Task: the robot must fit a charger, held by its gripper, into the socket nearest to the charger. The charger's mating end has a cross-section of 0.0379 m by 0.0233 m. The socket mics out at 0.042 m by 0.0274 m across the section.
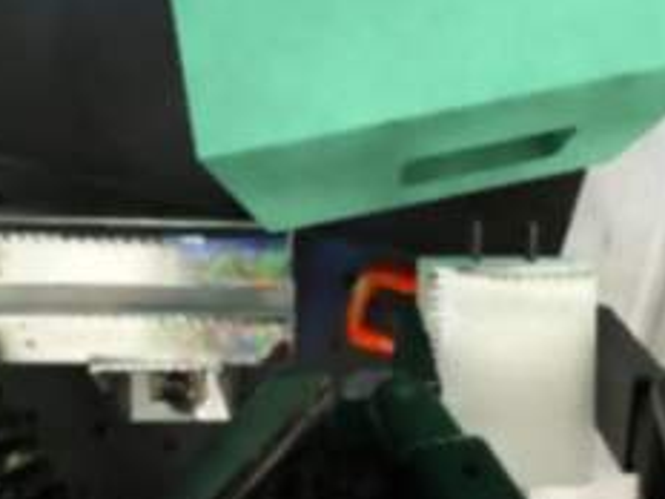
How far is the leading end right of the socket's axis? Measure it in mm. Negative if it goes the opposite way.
0.6
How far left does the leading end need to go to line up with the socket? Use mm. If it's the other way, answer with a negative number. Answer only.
0.6
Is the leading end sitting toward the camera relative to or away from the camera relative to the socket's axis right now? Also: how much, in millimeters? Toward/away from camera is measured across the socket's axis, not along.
Unclear from this view: somewhere between 16.0 mm toward and 2.0 mm toward. I'd look again from closer, or from another side.
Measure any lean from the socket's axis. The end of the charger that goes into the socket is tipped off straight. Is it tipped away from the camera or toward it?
toward
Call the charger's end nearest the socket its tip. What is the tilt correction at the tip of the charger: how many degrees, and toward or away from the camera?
10° away from the camera
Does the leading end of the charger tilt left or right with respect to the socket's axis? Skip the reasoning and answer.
Right
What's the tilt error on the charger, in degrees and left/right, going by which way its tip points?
14° right
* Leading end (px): (503,222)
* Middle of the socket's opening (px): (485,158)
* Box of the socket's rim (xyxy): [399, 124, 583, 188]
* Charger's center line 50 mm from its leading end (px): (501,440)
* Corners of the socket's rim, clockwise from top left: (402,161), (583,124), (554,156), (399,188)
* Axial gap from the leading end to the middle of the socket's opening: 17.3 mm
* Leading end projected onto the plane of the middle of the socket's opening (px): (485,151)
